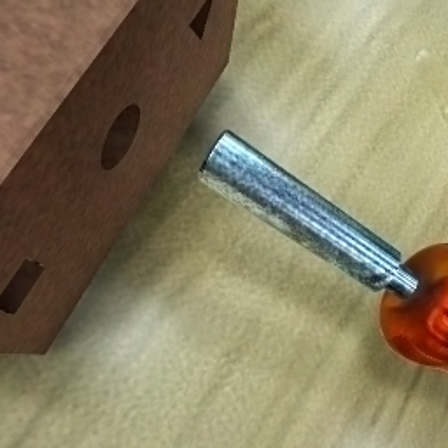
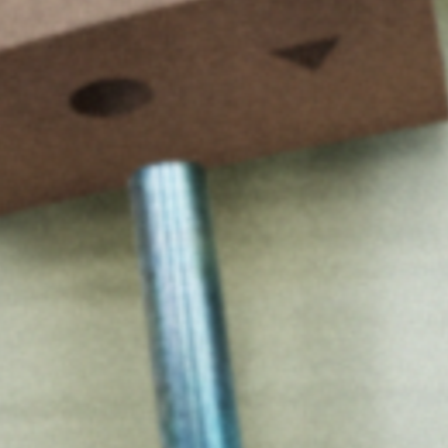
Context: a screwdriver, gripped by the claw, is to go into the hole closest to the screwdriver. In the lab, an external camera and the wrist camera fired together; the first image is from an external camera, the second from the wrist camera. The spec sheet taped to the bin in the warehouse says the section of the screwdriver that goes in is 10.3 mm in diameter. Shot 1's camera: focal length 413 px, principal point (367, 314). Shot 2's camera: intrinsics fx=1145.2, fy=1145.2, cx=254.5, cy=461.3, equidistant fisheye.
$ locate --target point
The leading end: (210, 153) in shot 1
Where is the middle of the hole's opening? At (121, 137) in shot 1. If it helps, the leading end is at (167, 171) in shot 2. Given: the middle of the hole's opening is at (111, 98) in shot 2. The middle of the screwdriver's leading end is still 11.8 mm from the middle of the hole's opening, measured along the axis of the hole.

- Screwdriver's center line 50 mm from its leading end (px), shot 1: (419, 294)
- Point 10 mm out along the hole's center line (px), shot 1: (183, 172)
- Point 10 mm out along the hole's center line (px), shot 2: (118, 165)
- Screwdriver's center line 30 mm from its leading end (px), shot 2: (195, 398)
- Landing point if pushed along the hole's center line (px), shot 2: (158, 91)
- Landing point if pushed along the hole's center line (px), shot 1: (142, 112)
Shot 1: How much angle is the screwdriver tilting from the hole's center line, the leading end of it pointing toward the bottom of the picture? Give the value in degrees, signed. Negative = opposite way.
-3
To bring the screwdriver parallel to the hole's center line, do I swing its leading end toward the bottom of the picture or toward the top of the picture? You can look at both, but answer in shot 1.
Down
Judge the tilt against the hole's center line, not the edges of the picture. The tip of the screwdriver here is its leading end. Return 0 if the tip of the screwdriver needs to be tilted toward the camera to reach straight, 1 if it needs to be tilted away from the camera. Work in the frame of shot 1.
1
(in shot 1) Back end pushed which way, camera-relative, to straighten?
Toward the camera.
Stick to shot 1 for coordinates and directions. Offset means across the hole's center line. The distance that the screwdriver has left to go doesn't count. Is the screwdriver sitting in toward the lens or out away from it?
out
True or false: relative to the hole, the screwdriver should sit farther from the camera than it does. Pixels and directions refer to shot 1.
False
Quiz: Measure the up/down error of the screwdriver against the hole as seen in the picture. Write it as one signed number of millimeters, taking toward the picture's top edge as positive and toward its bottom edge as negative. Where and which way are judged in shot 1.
+5.2 mm
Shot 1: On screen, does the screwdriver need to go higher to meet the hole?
No
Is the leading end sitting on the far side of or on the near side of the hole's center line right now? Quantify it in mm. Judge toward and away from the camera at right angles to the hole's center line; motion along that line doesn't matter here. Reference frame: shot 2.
Near side, 0.4 mm
